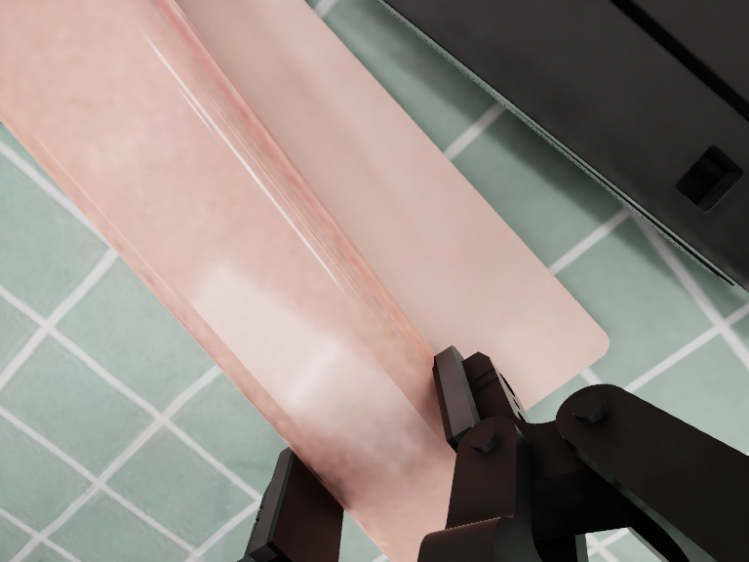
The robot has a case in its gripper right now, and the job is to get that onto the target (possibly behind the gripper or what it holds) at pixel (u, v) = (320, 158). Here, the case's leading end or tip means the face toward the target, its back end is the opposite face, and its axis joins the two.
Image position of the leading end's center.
(288, 292)
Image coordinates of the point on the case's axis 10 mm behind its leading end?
(280, 306)
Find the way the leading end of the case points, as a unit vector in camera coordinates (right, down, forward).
[0.02, -0.31, 0.95]
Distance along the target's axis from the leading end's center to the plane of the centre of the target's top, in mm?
Hard to tell from nearly end-on: about 12 to 27 mm. A side view would settle it.
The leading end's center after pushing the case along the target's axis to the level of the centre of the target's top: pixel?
(300, 272)
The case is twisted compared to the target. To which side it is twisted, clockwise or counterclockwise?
Clockwise
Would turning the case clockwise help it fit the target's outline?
No.
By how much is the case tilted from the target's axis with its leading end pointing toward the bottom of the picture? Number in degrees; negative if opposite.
+2
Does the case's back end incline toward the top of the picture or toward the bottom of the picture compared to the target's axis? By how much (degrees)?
2 degrees up
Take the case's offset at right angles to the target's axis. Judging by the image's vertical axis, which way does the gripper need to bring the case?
Up
